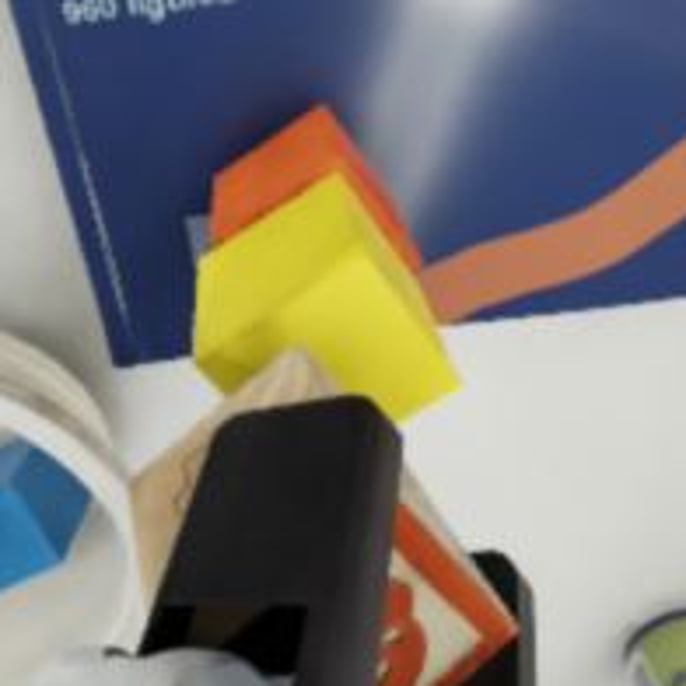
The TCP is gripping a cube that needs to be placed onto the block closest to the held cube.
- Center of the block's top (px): (331, 376)
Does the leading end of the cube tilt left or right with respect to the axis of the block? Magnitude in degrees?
Left, 14 degrees
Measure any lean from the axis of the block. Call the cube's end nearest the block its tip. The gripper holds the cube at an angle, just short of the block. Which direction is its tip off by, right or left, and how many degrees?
Left, 14 degrees
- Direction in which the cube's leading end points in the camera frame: [-0.32, -0.29, 0.90]
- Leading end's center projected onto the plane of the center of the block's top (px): (270, 423)
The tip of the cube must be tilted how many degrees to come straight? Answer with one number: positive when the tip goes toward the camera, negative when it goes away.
+4°
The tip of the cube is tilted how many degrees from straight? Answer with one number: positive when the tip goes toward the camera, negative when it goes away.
-4°
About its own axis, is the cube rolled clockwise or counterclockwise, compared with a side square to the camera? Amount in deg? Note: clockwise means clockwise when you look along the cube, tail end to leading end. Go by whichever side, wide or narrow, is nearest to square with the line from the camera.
Counterclockwise, 18 degrees
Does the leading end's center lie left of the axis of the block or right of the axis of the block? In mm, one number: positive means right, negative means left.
-10.2
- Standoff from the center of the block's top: 9.2 mm
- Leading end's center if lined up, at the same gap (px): (340, 419)
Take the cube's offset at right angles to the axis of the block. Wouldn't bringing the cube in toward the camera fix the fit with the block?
Yes
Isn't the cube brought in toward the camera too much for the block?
No
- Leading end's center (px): (272, 469)
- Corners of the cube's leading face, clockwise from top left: (119, 483), (296, 336), (404, 458), (251, 590)
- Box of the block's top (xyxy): [188, 253, 466, 482]
